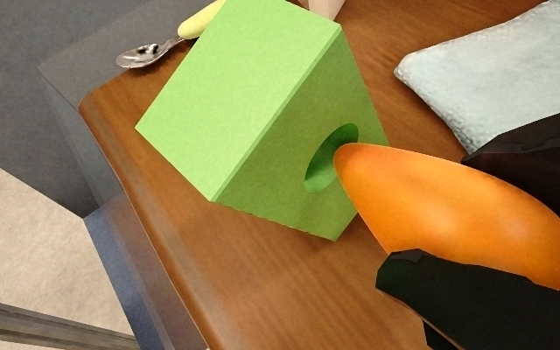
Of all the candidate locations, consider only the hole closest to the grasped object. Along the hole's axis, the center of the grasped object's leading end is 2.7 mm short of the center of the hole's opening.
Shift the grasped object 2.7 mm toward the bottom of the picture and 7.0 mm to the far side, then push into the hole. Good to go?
Yes. It's already straight, so go ahead.

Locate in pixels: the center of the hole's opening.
(332, 159)

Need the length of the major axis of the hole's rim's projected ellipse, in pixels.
82 px

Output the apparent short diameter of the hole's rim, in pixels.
32 px

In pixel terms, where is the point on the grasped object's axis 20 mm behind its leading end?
(395, 191)

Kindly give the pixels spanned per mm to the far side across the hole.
1.3

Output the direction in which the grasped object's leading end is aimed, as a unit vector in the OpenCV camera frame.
[-0.69, -0.56, 0.47]

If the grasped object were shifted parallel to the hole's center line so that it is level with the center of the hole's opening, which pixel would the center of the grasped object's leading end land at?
(329, 146)

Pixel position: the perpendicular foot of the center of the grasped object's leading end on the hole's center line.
(339, 163)

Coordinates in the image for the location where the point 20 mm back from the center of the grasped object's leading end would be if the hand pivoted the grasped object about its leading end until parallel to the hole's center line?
(396, 190)
